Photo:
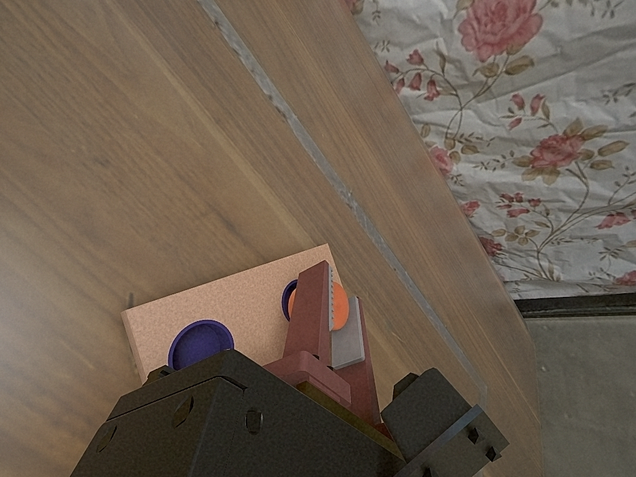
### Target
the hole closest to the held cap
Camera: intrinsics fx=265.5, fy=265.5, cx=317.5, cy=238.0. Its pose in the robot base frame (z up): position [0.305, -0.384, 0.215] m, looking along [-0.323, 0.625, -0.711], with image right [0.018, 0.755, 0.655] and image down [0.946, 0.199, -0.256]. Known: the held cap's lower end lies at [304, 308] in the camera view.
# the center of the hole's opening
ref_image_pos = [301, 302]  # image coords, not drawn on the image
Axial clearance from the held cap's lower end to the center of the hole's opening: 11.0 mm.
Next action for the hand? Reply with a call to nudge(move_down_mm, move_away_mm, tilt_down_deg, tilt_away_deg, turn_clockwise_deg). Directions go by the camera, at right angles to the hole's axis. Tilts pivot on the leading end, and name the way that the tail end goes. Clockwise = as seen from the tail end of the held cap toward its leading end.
nudge(-3.8, 6.8, 0, -9, 0)

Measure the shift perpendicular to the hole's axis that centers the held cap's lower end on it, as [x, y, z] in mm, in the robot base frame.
[-4.7, 6.3, 0.0]

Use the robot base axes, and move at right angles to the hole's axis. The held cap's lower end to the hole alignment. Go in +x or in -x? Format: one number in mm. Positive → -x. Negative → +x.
4.7

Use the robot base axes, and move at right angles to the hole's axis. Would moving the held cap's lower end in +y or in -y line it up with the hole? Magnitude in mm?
6.3 mm +y

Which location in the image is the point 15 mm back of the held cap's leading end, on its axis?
[322, 306]

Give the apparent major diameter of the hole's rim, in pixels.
43

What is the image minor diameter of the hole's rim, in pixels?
33

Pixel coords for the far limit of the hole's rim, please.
[317, 300]

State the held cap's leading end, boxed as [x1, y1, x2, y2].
[288, 286, 318, 331]

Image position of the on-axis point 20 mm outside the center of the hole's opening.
[321, 299]

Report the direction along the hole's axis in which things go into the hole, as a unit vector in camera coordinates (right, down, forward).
[-0.66, 0.26, 0.71]

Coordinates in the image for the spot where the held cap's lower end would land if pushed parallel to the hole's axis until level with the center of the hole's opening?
[293, 309]
